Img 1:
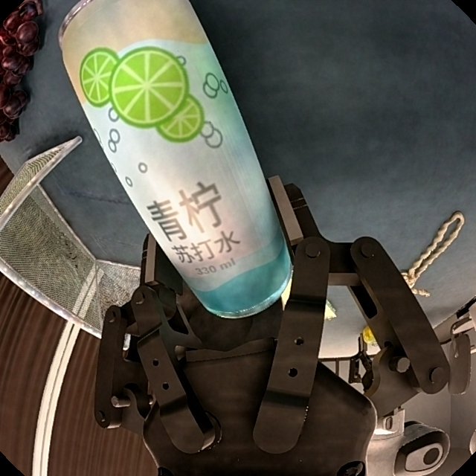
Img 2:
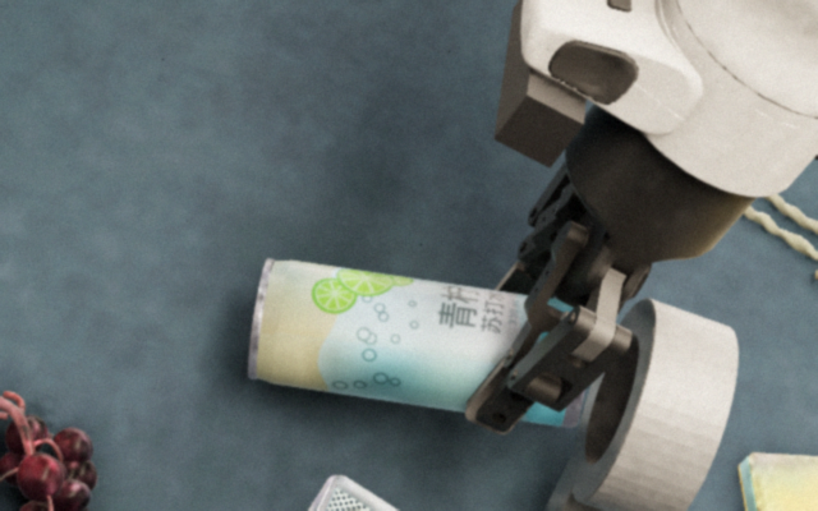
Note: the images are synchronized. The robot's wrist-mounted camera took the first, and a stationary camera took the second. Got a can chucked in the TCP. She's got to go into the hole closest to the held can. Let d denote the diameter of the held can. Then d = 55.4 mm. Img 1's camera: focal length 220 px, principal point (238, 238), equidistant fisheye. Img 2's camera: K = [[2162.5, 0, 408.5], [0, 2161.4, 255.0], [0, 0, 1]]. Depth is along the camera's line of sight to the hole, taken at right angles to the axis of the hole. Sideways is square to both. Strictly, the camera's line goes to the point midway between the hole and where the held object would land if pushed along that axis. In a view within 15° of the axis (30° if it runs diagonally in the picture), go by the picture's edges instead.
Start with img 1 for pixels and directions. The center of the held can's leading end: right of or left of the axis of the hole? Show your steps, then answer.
Leading end at (244, 278), hole at (206, 315)
Gap along the axis ≈ 9.1 mm
Pushed straight in, it lands at (249, 286)
Its miss has a component of 52.0 px right
Scale that way ≈ 1.66 px/mm
Offset = 52.0 / 1.66 = 31.3 mm
Final answer: Right
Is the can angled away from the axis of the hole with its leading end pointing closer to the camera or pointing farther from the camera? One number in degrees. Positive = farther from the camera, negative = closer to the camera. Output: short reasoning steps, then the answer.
If it were straight, the can would be seen about 35° from end-on
It's seen about 48° from end-on
Its tail end leans 48 - 35 = 13° farther from the camera, so its leading end points closer to the camera
Final answer: -13
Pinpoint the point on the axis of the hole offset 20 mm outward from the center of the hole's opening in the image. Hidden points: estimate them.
(189, 302)
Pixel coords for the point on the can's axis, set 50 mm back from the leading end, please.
(207, 203)
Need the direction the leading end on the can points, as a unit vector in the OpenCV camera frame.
[0.36, 0.78, 0.52]
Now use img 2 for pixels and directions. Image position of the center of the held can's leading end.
(584, 366)
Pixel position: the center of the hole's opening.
(611, 399)
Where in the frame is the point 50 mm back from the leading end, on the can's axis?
(472, 350)
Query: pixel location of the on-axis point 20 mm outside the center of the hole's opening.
(568, 384)
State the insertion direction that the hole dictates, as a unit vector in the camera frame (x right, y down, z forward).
[0.94, 0.33, 0.12]
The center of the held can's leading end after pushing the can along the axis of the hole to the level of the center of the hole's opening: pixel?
(603, 373)
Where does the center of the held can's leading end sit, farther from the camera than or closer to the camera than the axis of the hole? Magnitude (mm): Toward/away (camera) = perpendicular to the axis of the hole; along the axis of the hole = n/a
Farther, 30.3 mm
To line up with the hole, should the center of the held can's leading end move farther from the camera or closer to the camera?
Closer
